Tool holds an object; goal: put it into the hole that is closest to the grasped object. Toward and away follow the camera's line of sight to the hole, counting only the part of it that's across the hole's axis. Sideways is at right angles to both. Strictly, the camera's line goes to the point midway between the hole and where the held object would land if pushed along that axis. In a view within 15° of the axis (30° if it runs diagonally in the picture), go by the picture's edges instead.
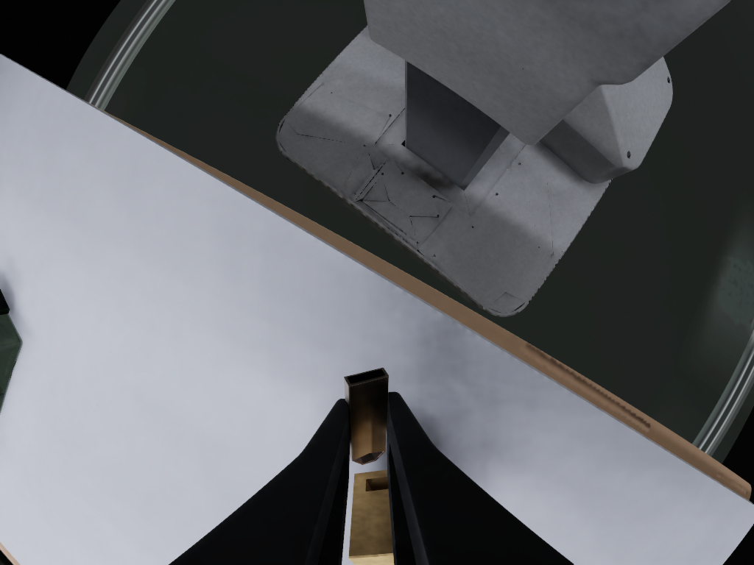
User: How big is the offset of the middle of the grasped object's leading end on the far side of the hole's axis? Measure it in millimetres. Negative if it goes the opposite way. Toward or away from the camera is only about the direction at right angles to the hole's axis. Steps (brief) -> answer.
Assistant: Leading end at [366, 458], hole at [382, 483]
Gap along the axis ≈ 22.1 mm
Pushed straight in, it lands at [382, 490]
Its miss has a component of 6.9 px toward the camera
Scale that way ≈ 2.06 px/mm
Offset = 6.9 / 2.06 = 3.3 mm
So: -3.3

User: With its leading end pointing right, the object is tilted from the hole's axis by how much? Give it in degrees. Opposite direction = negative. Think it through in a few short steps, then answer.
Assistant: Leading end at [366, 458]
30 mm back along its center line: [366, 395]
If it were straight, that would be at [338, 398]
The difference has a component of 26.4 px right
At about 3.45 px/mm, that's 26.4 / 3.45 = 7.7 mm
Its rear end leans asin(7.7 / 30) = 15° that way, so its leading end points left
So: -15

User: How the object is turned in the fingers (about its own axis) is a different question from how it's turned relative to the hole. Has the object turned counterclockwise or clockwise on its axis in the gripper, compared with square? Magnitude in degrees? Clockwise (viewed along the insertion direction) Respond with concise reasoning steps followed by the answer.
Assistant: Across its leading end, its midline runs from [356, 461] to [377, 455]
Square in the fingers, that would run from [355, 458] to [377, 458]
So it's rolled about 22° counterclockwise
So: Counterclockwise, 22°

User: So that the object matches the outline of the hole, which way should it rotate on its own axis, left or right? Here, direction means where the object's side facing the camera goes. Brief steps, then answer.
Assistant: Across its leading end, its midline runs from [356, 461] to [377, 455]
Matched to the hole, that would run from [355, 458] to [377, 458]
So it's rolled about 23° right
So: Left
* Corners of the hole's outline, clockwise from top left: [366, 479], [399, 474], [399, 487], [365, 491]
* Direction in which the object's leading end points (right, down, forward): [-0.01, 0.90, 0.44]
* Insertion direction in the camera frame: [0.26, 0.87, 0.43]
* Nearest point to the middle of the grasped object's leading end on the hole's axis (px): [366, 450]
